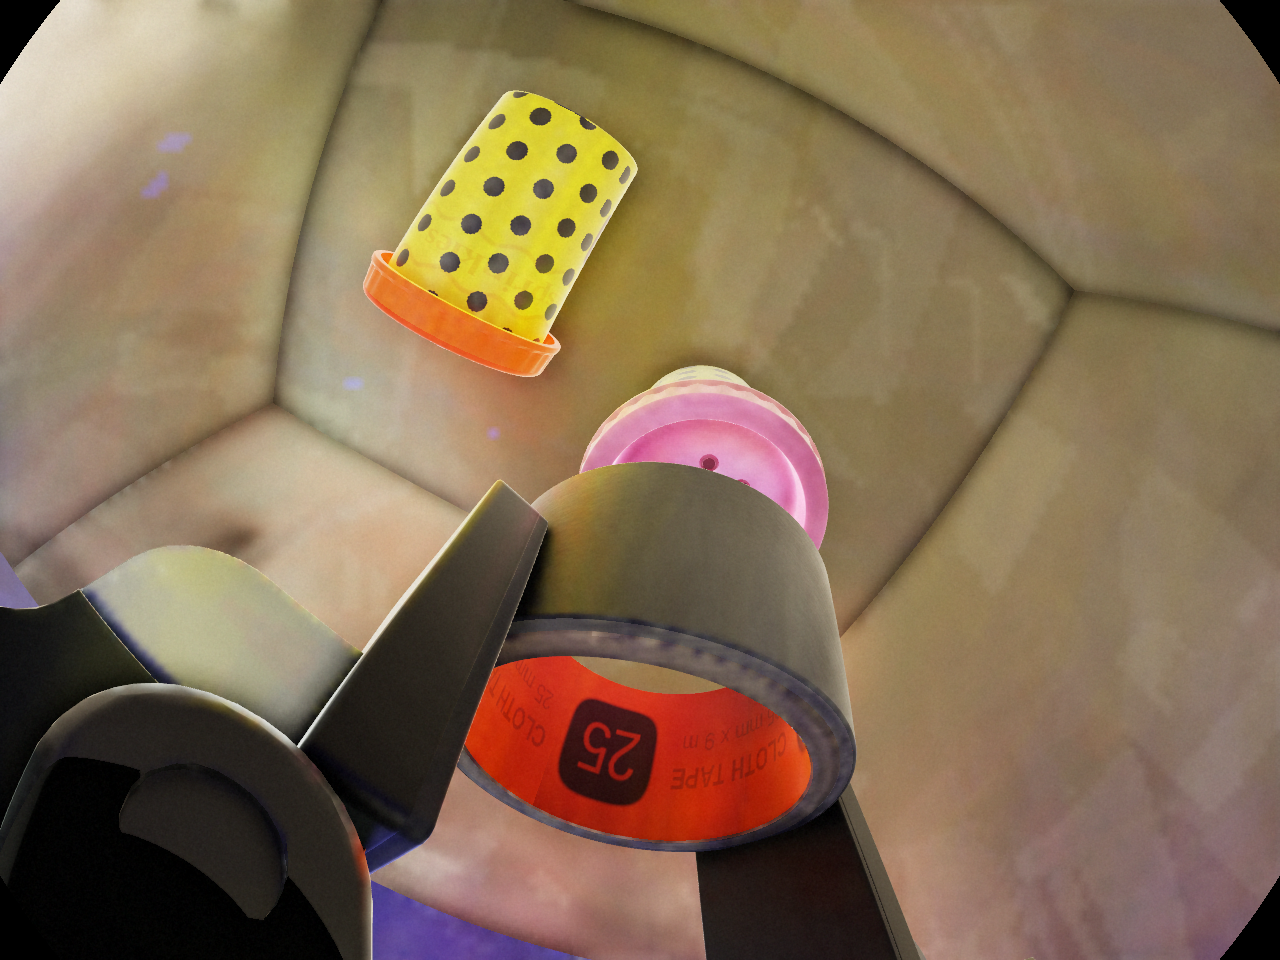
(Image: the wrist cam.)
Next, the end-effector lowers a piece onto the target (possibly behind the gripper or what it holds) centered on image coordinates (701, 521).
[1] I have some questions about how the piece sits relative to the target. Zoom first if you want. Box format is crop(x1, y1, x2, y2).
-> crop(390, 290, 1060, 960)
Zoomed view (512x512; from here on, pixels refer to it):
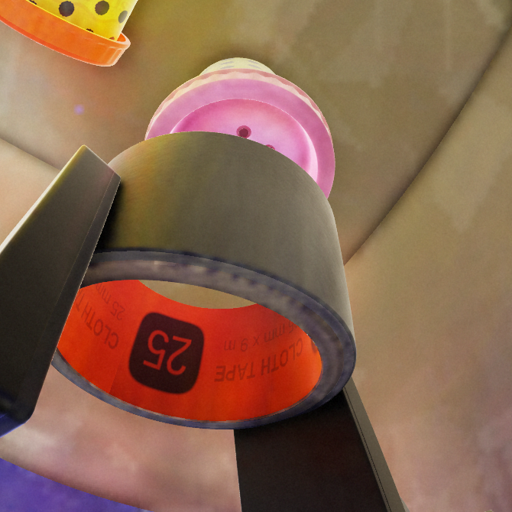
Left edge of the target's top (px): (140, 171)
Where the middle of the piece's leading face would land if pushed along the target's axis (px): (216, 165)
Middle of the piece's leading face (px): (207, 244)
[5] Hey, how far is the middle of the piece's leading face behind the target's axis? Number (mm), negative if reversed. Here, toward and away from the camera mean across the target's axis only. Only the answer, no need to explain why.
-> -3
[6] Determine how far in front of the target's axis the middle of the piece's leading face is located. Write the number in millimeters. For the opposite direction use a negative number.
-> 3
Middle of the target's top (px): (238, 177)
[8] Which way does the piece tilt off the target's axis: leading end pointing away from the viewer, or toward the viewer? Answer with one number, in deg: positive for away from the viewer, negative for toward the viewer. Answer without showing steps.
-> -4
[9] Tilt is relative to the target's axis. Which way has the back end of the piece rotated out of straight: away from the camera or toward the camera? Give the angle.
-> Away from the camera, 4°
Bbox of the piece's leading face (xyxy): [87, 129, 335, 320]
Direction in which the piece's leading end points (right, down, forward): [0.17, -0.47, 0.87]
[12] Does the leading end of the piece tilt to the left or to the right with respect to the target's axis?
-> Right
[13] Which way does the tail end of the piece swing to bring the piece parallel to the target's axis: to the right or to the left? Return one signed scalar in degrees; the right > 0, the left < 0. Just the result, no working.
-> 3
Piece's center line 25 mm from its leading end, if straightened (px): (192, 358)
